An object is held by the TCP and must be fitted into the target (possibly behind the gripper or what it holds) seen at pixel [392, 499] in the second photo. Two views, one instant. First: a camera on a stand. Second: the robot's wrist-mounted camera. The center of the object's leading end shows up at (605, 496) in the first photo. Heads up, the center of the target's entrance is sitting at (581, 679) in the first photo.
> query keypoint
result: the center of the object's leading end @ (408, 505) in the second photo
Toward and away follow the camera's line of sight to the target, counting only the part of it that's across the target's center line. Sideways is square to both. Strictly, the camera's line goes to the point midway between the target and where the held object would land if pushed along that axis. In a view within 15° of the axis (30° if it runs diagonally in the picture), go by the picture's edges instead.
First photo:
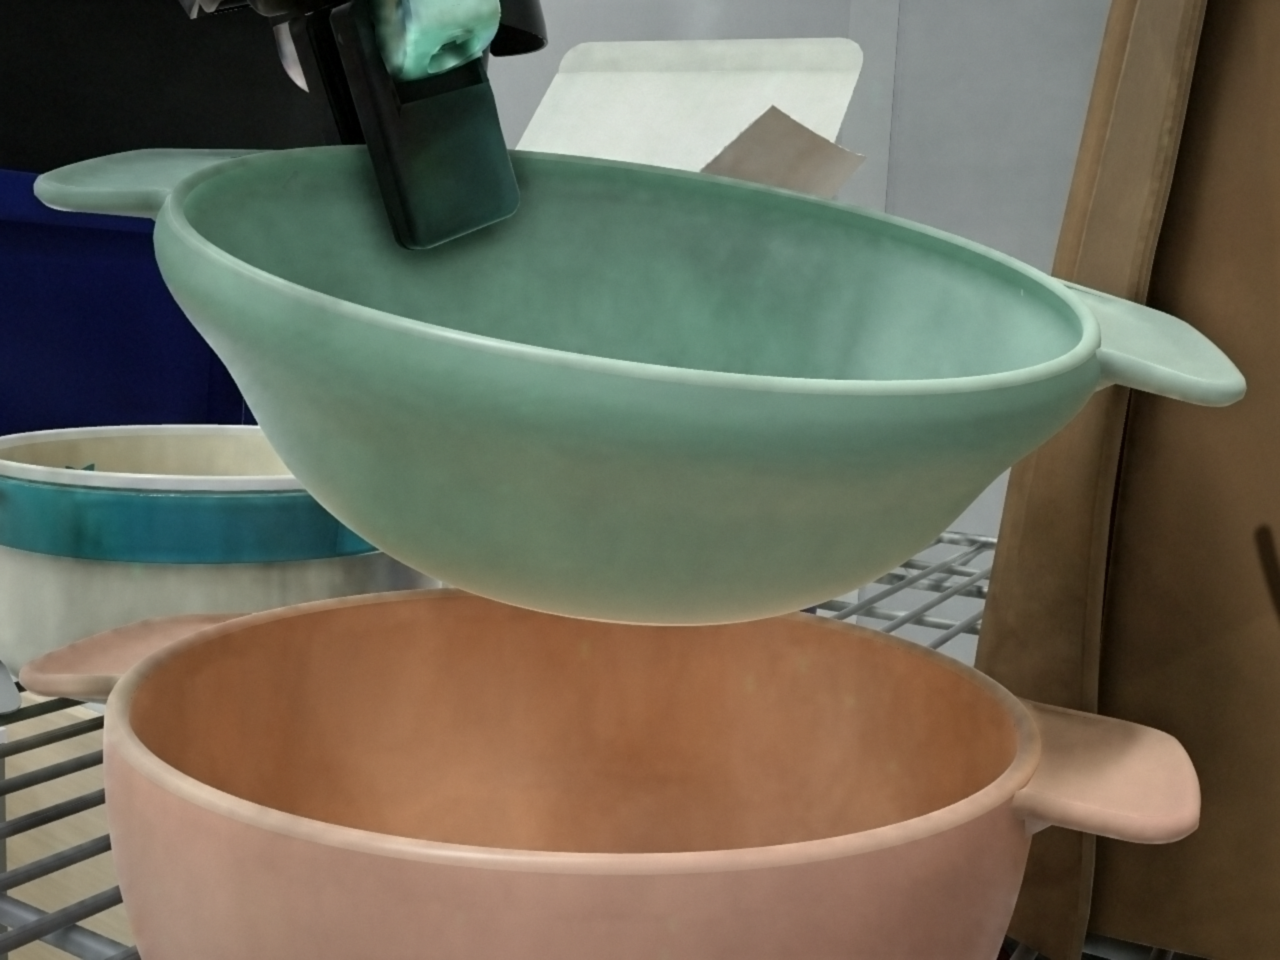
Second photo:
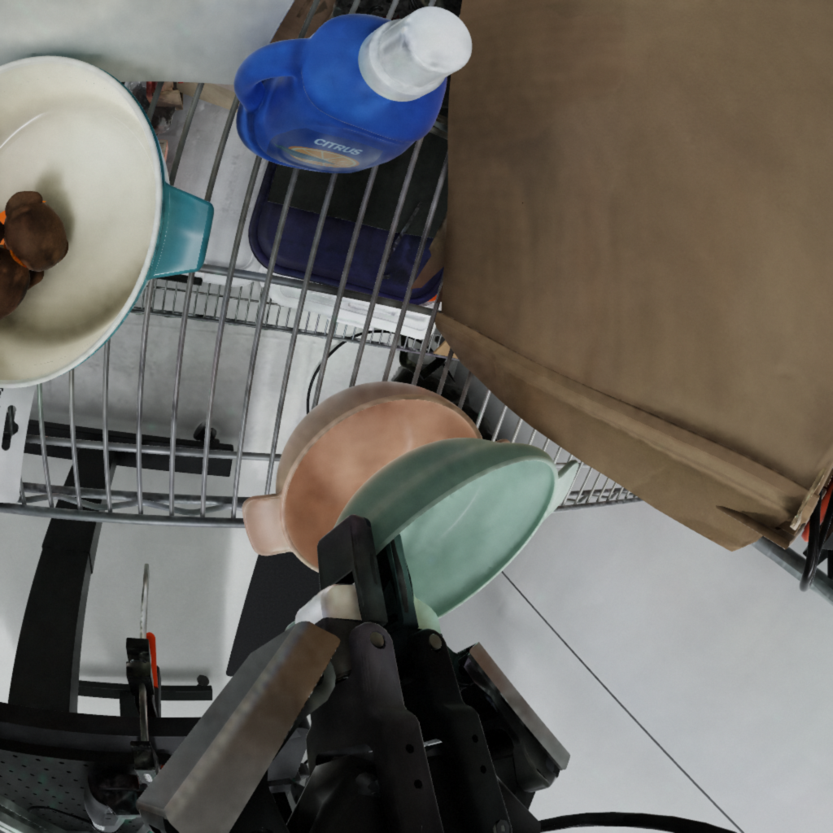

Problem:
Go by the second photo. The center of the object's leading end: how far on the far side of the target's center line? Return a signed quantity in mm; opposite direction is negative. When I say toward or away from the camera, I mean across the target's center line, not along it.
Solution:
-13
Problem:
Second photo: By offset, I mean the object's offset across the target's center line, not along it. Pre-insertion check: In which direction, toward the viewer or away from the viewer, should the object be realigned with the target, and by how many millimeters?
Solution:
Away from the viewer, 13 mm
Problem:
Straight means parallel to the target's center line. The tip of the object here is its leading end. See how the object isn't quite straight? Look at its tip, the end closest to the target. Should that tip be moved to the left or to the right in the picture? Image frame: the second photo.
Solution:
Right
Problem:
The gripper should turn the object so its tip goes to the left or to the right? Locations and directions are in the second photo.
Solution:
So the tip goes to the right.
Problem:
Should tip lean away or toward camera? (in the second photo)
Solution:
away
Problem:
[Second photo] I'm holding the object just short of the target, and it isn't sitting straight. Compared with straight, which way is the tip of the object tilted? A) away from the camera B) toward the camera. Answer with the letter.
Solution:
B
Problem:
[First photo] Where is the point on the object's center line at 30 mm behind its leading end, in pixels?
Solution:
(633, 293)
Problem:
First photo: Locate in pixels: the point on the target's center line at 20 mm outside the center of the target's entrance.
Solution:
(587, 533)
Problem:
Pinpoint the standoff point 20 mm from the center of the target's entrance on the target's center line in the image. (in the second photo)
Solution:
(408, 522)
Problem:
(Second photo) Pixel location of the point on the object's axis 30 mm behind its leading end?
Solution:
(445, 551)
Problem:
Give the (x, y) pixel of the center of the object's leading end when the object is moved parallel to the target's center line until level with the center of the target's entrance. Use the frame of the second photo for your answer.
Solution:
(389, 479)
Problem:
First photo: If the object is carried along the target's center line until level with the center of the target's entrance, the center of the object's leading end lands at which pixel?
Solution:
(598, 653)
